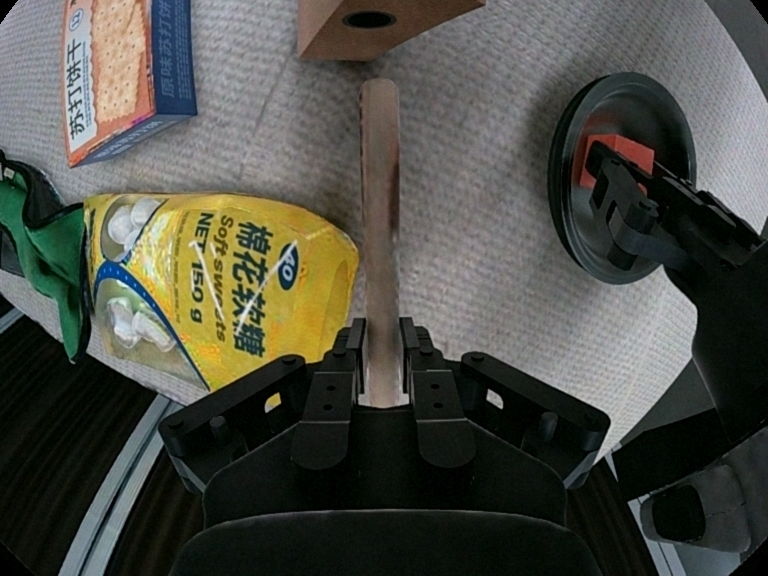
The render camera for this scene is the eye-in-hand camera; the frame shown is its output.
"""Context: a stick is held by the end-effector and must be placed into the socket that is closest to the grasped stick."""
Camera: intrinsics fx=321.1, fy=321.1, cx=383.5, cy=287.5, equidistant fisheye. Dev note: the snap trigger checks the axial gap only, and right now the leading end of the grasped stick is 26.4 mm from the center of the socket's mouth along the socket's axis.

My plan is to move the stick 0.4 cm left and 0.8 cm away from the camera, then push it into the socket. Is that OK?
No. That move goes the wrong way. Tilt the stick's rear end 5 deg away from the camera, pivoting on its leading end. Shift the stick 0.4 cm left and 0.8 cm toward the camera. Then guide it straight in.
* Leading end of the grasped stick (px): (378, 82)
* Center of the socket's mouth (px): (369, 20)
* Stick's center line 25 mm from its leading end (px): (379, 137)
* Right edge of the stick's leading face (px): (395, 81)
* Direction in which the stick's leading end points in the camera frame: [-0.01, -0.93, -0.36]
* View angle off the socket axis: 68 deg
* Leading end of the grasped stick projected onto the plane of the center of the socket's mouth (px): (378, 26)
